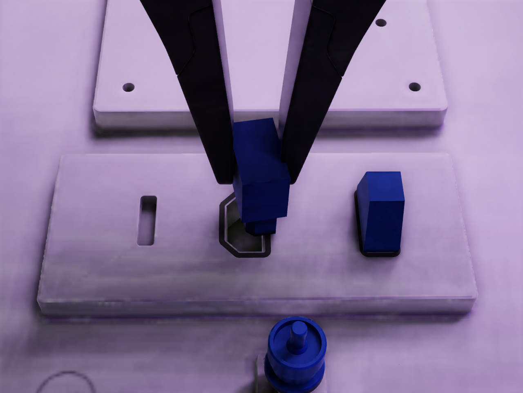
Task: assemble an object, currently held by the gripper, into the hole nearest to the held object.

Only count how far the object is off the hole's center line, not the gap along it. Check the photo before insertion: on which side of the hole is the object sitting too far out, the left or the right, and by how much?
The right, 3.0 mm
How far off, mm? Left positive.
-3.0 mm
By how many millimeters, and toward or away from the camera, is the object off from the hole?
3.0 mm away from the camera.
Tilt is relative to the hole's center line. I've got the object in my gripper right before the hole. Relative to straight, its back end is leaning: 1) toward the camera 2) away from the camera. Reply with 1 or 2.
2
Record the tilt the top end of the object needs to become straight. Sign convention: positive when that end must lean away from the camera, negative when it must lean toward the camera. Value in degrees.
-3°
